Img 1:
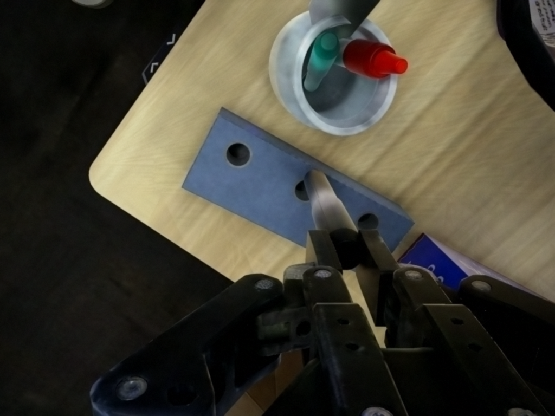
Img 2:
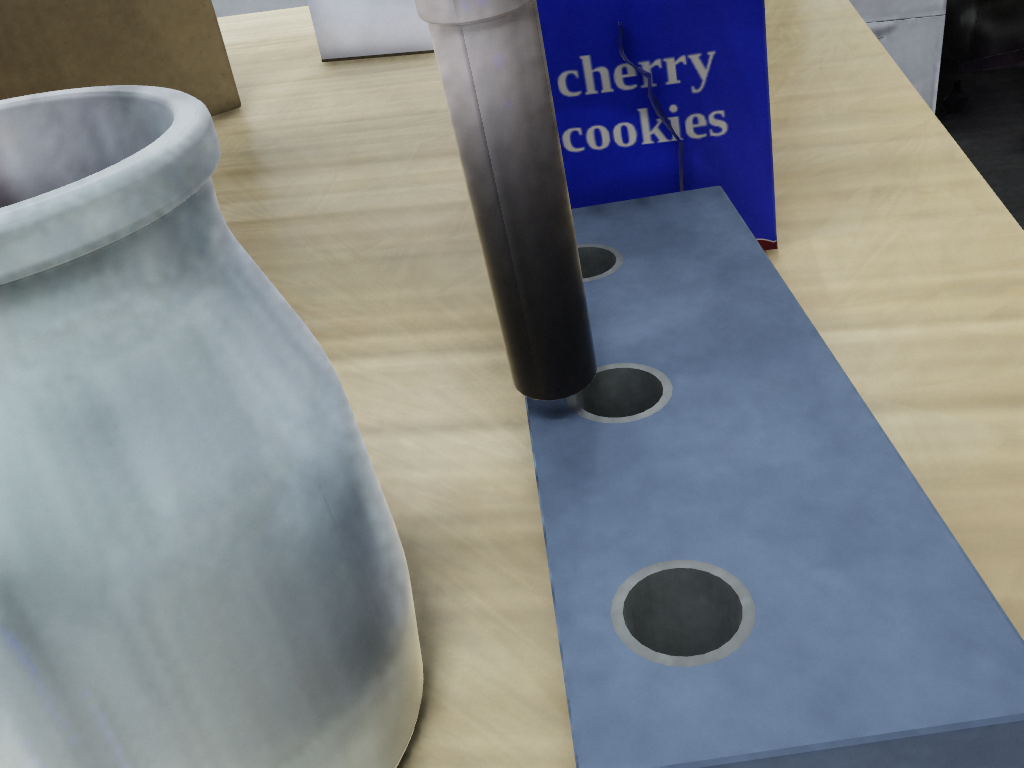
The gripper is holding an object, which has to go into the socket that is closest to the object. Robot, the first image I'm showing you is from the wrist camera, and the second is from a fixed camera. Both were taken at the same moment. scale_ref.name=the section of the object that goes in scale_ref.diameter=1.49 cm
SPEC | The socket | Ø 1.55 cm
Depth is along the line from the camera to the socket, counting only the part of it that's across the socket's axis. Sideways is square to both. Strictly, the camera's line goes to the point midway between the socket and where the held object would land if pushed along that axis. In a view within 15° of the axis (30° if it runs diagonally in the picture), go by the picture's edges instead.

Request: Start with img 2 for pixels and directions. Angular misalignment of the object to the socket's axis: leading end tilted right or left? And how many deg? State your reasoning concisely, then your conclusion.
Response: Leading end at (555, 374)
50 mm back along its center line: (499, 101)
If it were straight, that would be at (515, 89)
The difference has a component of 15.5 px left
At about 6.92 px/mm, that's 15.5 / 6.92 = 2.2 mm
Its tail end leans asin(2.2 / 50) = 3° that way, so its leading end points right
Answer: Right, 3°
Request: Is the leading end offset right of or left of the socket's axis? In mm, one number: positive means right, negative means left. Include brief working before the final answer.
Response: Leading end at (555, 374), socket at (618, 391)
Gap along the axis ≈ 6.0 mm
Pushed straight in, it lands at (559, 403)
Its miss has a component of 60.8 px left
Scale that way ≈ 5.65 px/mm
Offset = 60.8 / 5.65 = 10.8 mm
Answer: -10.8
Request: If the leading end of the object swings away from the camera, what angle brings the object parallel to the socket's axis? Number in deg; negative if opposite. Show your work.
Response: If it were straight, the object would be seen about 57° from end-on
It's seen about 53° from end-on
Its tail end leans 57 - 53 = 4° towards the camera, so its leading end points away from the camera
Answer: -4
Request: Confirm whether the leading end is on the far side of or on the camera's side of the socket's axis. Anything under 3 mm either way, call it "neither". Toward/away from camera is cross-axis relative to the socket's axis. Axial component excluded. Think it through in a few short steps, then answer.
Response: Img 2: leading end at (555, 374), socket at (618, 391)
Img 1: leading end at (314, 179), socket at (306, 190)
Let g be the gap along the axis, d the offset away from img 2's camera, and s the offset to the right in img 2
s ≈ -10.8 mm
In img 2 it looks 4.0 mm out along the axis: 0.83 g + 0.56 d + 0.02 s = 4.0
In img 1 it looks 7.8 mm across the axis (right is positive): 0.6 d - 0.8 s = 7.8
Solving: g = 6.0 mm, d = -1.4 mm
Answer: neither
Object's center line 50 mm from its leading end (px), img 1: (324, 202)
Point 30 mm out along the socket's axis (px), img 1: (312, 207)
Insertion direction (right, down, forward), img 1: [-0.06, -0.39, 0.92]
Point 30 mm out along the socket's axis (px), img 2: (603, 238)
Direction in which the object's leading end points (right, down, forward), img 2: [0.18, 0.77, 0.60]
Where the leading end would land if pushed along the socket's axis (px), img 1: (313, 177)
